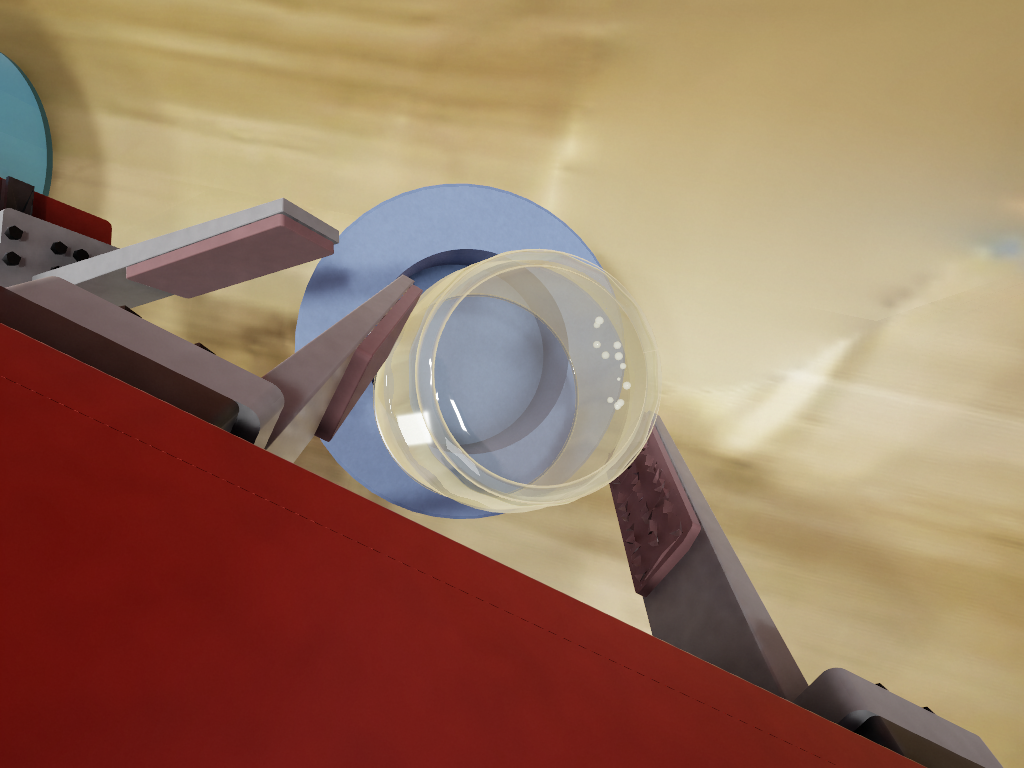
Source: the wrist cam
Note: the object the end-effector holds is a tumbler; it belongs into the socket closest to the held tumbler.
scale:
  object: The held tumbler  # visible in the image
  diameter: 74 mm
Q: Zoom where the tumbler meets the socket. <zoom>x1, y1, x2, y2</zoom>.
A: <zoom>120, 140, 660, 680</zoom>
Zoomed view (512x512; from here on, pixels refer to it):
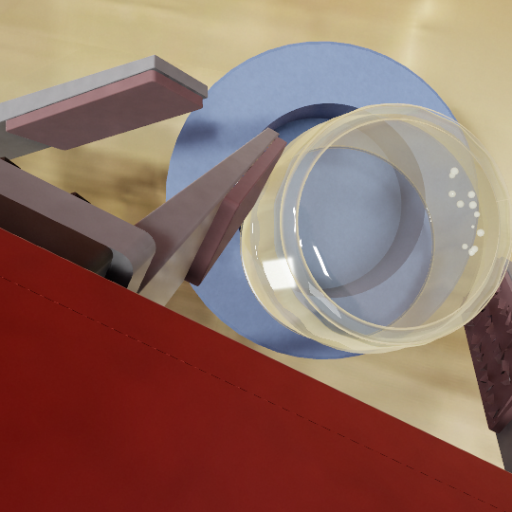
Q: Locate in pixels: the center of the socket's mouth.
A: (334, 200)
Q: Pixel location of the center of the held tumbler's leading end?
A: (340, 242)
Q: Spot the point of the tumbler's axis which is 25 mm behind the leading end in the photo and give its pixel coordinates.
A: (354, 238)
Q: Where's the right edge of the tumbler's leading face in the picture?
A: (434, 241)
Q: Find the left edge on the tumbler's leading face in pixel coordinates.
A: (239, 243)
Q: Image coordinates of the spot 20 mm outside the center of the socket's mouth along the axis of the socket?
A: (345, 198)
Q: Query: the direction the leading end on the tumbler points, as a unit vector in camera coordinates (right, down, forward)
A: [-0.23, 0.08, 0.97]
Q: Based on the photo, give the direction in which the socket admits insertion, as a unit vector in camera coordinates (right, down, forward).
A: [-0.26, -0.01, 0.96]
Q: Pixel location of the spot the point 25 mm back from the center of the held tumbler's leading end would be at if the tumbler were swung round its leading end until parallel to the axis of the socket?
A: (356, 244)
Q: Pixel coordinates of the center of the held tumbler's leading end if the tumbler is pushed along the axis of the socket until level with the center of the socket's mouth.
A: (335, 241)
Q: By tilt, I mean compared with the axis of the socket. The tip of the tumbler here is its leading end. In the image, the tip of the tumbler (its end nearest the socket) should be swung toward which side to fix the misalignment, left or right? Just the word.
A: left
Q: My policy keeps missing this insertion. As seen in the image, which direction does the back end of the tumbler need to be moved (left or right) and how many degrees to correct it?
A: Right, 2 degrees
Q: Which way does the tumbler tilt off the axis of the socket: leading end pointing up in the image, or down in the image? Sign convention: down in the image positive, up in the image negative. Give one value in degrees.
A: 5
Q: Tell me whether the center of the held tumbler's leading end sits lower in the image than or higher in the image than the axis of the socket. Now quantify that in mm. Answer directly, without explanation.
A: 16.1 mm lower
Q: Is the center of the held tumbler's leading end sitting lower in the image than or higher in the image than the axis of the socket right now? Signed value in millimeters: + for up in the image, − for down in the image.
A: -16.1
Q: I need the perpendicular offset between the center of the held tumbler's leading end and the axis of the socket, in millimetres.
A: 16.1
